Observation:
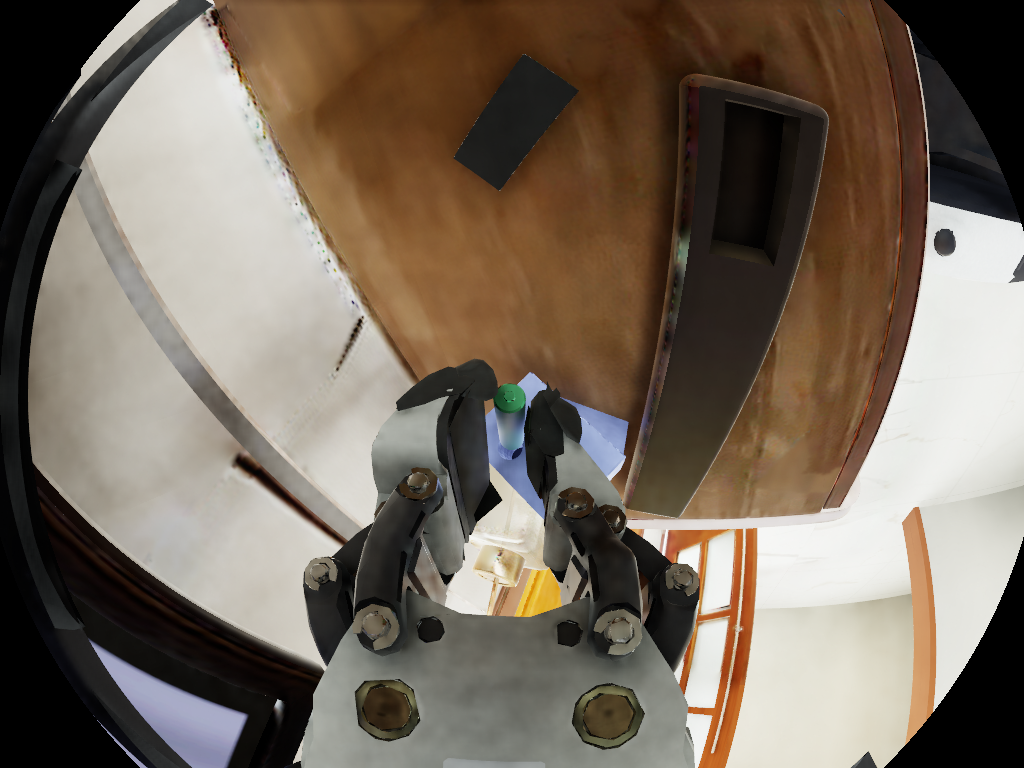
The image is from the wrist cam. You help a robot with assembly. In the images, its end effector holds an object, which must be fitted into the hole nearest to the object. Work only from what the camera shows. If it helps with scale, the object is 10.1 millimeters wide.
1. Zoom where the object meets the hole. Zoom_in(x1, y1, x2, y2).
zoom_in(450, 400, 550, 500)
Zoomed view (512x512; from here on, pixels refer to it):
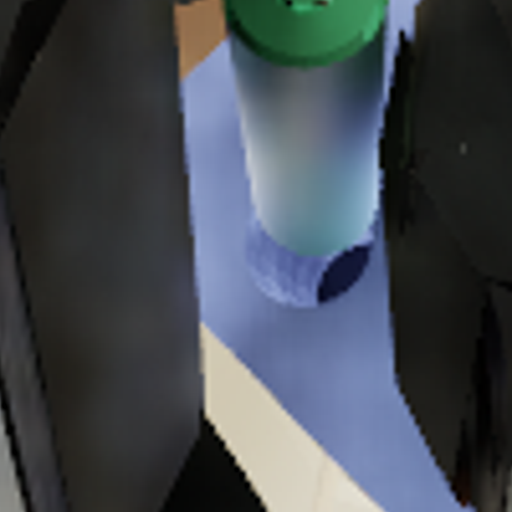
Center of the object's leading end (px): (315, 198)
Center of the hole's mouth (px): (307, 241)
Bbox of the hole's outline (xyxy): [244, 178, 371, 305]
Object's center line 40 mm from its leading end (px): (305, 11)
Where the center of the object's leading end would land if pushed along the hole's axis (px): (323, 205)
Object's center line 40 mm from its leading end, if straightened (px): (171, 55)
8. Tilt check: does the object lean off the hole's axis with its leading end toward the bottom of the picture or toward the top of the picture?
Down
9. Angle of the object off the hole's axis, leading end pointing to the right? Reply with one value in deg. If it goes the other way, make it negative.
-12
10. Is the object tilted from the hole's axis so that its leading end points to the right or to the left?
Left
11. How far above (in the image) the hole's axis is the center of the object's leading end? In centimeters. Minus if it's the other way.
0.30
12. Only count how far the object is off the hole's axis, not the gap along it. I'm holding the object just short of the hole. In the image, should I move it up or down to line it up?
down
